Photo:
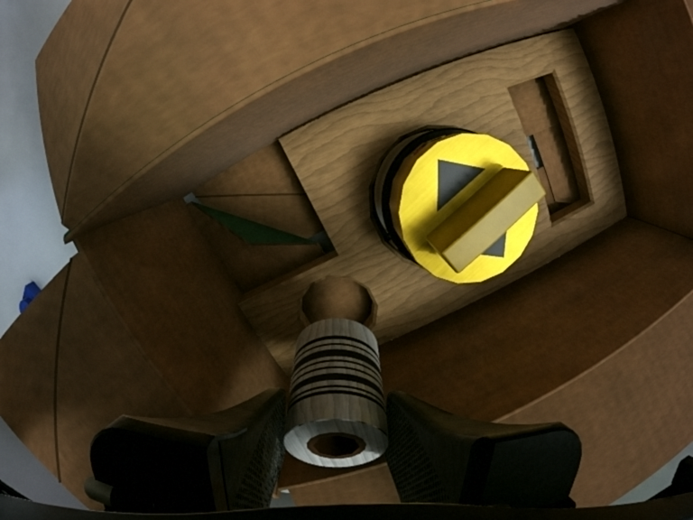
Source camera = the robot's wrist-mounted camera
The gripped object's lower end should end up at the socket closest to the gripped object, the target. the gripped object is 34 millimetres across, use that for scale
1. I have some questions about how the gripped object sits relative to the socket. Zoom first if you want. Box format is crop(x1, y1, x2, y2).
crop(240, 230, 490, 480)
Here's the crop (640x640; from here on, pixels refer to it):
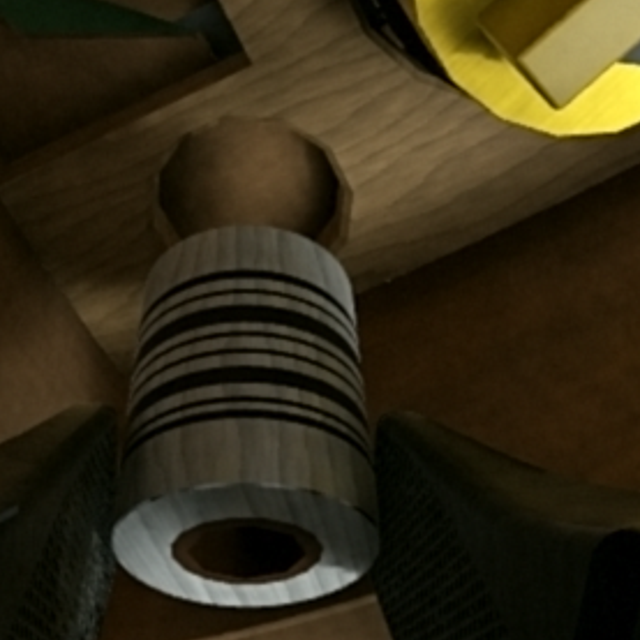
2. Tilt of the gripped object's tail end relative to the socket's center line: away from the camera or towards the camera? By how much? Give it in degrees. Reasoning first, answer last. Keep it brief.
If it were straight, the gripped object would be seen about 34° from end-on
It's seen about 45° from end-on
Its tail end leans 45 - 34 = 11° away from the camera, so its leading end points towards the camera
Answer: Away, 11°
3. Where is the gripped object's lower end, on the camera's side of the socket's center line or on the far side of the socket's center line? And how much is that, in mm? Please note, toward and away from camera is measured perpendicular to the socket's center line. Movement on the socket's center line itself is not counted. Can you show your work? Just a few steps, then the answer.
Leading end at (247, 303), socket at (248, 212)
Gap along the axis ≈ 28.3 mm
Pushed straight in, it lands at (248, 222)
Its miss has a component of 9.9 px away from the camera
Scale that way ≈ 4.58 px/mm
Offset = 9.9 / 4.58 = 2.2 mm
Answer: Far side, 2.2 mm
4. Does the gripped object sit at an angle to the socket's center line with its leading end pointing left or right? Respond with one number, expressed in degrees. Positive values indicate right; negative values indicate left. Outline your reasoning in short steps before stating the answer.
Leading end at (247, 303)
30 mm back along its center line: (246, 453)
If it were straight, that would be at (246, 425)
The difference has a component of 0.9 px right
At about 7.4 px/mm, that's 0.9 / 7.4 = 0.1 mm
Its tail end leans asin(0.1 / 30) = 0° that way
Answer: 0
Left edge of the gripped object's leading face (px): (143, 301)
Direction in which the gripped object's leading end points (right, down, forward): [-0.02, -0.50, 0.87]
